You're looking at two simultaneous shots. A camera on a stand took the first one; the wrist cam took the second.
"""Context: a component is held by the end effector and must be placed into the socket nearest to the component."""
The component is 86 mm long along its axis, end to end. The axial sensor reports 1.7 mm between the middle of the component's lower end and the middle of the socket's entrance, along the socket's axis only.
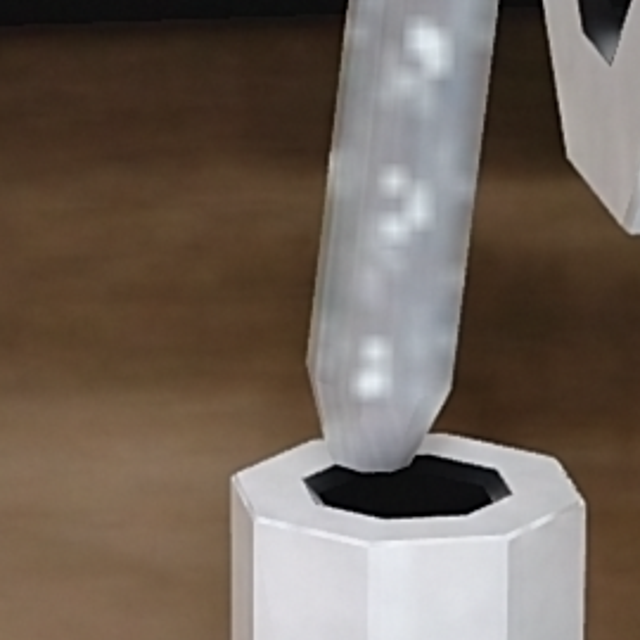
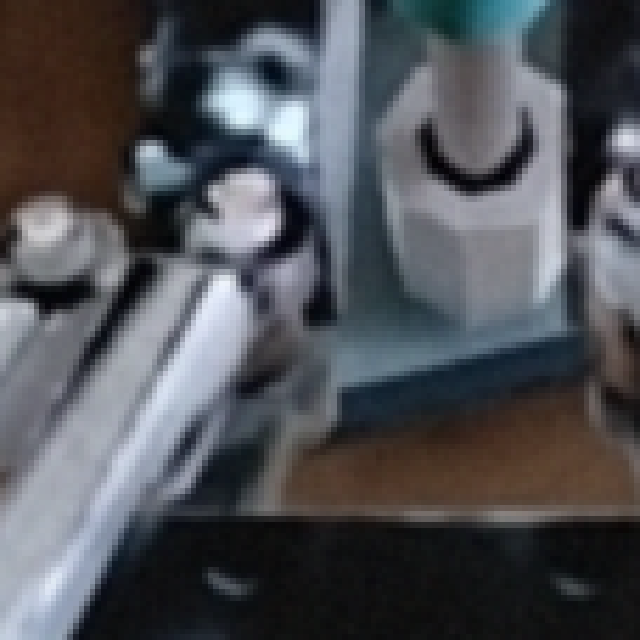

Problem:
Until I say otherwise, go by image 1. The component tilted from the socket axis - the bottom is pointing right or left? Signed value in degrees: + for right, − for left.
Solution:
-6
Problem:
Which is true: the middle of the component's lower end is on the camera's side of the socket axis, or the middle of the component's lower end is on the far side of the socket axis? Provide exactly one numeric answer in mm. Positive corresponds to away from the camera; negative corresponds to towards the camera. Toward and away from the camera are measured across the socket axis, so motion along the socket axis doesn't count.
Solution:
0.1
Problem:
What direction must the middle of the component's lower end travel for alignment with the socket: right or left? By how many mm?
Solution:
Right, 2.6 mm
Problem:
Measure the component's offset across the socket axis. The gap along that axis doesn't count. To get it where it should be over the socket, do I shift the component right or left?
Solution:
right
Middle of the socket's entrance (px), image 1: (407, 486)
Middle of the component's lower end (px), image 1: (368, 461)
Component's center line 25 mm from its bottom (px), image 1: (411, 96)
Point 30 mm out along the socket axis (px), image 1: (410, 44)
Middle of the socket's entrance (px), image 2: (477, 140)
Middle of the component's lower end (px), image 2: (477, 156)
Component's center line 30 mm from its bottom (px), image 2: (472, 22)
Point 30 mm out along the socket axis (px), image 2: (473, 33)
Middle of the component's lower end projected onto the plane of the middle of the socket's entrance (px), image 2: (477, 161)
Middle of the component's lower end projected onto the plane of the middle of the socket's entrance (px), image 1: (367, 485)
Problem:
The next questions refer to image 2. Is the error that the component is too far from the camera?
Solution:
No
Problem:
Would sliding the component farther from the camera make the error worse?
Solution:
No
